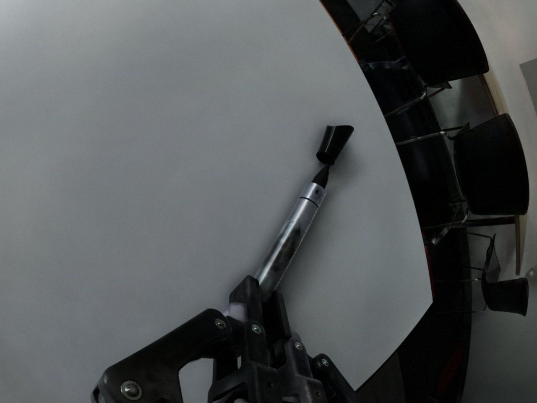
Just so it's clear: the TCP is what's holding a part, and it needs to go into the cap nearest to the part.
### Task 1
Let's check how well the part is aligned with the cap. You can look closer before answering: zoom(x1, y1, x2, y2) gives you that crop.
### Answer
zoom(260, 100, 360, 200)
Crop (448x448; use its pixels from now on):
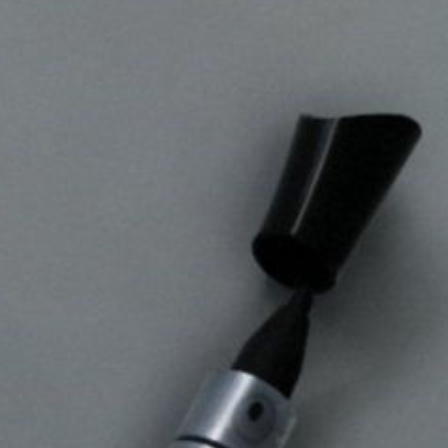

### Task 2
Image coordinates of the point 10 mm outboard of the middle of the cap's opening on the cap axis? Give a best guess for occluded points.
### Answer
(269, 307)

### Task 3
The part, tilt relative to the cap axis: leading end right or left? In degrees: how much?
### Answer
left, 1°

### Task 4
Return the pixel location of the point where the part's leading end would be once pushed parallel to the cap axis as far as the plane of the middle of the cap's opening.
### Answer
(315, 274)

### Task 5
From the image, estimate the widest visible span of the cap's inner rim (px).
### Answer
81 px

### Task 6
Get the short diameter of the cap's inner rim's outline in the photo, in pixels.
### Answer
44 px

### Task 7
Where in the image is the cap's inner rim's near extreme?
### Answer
(303, 242)

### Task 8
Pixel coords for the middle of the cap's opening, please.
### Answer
(293, 263)

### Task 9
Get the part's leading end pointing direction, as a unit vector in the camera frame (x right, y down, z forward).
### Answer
[0.49, -0.82, 0.31]

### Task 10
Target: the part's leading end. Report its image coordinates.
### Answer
(308, 286)

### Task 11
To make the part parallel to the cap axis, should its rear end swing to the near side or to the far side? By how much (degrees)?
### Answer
far side, 1°

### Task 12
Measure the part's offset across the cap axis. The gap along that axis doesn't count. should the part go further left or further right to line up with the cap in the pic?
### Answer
further left

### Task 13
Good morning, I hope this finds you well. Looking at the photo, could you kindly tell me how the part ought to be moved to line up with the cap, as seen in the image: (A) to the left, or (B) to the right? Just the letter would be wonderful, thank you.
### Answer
A

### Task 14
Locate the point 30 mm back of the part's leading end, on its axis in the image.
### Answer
(234, 432)

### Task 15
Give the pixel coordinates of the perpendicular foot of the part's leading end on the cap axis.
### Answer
(287, 274)
